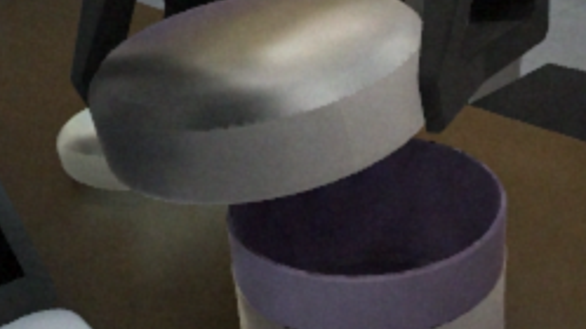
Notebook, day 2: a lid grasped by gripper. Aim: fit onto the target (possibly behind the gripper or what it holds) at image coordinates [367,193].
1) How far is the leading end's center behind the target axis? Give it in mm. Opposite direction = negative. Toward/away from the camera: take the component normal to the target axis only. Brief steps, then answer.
Leading end at (277, 112), target at (367, 193)
Gap along the axis ≈ 19.2 mm
Pushed straight on, it lands at (286, 188)
Its miss has a component of 12.4 px away from the viewer
Scale that way ≈ 2.16 px/mm
Offset = 12.4 / 2.16 = 5.7 mm
Final answer: 5.7
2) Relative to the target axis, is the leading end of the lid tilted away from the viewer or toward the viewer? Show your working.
If it were straight, the lid would be seen about 67° from end-on
It's seen about 64° from end-on
Its upper end leans 67 - 64 = 3° toward the viewer, so its leading end points away from the viewer
Final answer: Away
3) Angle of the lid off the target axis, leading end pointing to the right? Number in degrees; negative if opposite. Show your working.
Leading end at (277, 112)
10 mm back along its center line: (266, 71)
If it were straight, that would be at (271, 69)
The difference has a component of 5.5 px to the left
At about 4.83 px/mm, that's 5.5 / 4.83 = 1.1 mm
Its upper end leans asin(1.1 / 10) = 6° that way, so its leading end points to the right
Final answer: 6
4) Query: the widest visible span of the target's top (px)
280 px
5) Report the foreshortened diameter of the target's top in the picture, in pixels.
143 px
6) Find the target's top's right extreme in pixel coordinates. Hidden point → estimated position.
(502, 180)
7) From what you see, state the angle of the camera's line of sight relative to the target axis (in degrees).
60°
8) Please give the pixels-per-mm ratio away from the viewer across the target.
2.2
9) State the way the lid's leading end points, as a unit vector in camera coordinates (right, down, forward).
[0.12, 0.83, 0.54]
